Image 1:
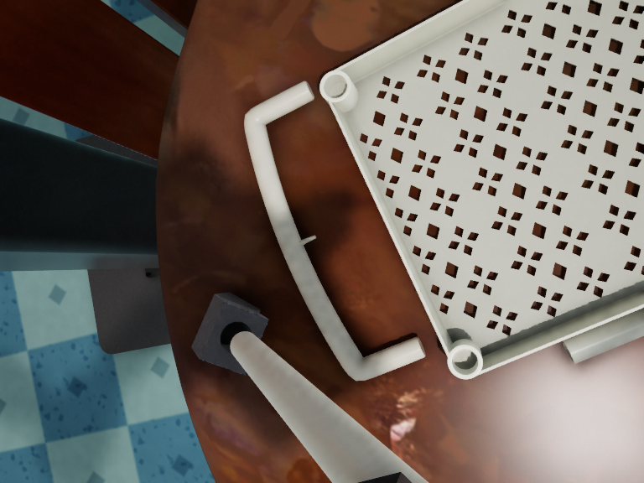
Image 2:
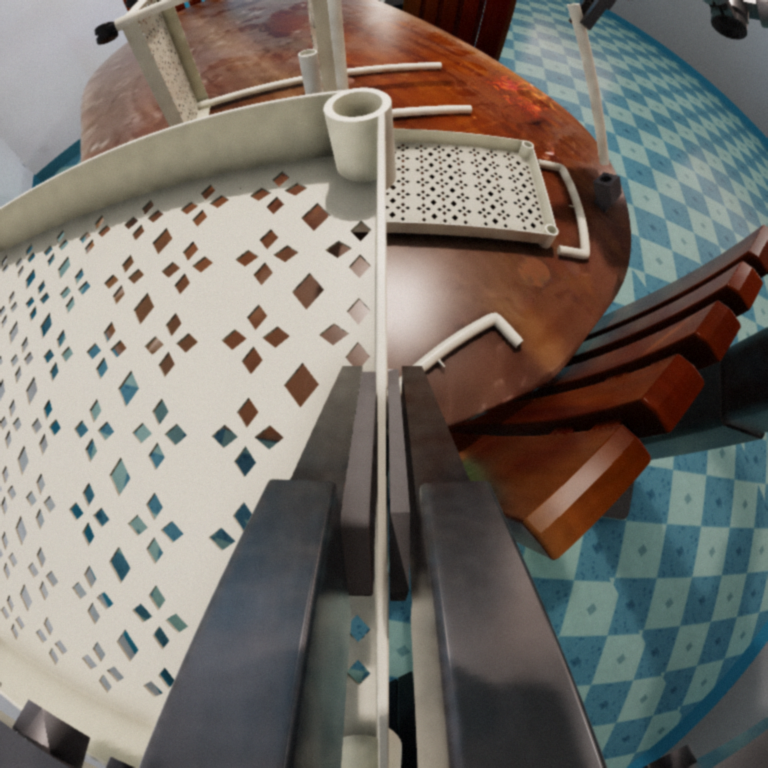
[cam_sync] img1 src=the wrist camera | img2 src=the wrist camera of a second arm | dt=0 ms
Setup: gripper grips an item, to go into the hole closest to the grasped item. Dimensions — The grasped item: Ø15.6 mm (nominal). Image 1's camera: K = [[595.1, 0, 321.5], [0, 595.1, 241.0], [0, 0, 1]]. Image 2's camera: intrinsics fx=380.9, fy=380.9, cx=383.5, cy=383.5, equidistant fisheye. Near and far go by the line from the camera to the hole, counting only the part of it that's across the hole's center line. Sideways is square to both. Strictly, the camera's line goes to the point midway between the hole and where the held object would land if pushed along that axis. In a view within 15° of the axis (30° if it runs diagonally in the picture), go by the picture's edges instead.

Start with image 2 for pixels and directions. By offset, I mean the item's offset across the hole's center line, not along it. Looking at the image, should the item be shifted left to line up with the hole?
Yes

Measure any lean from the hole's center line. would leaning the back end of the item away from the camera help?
yes

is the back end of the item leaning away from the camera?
no

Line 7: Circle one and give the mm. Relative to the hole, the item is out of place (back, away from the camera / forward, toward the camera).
Forward, toward the camera, 2.7 mm

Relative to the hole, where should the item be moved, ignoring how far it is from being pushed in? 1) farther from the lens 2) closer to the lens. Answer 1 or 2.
1

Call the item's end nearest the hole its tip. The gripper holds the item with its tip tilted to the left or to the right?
The tip is tilted to the left.
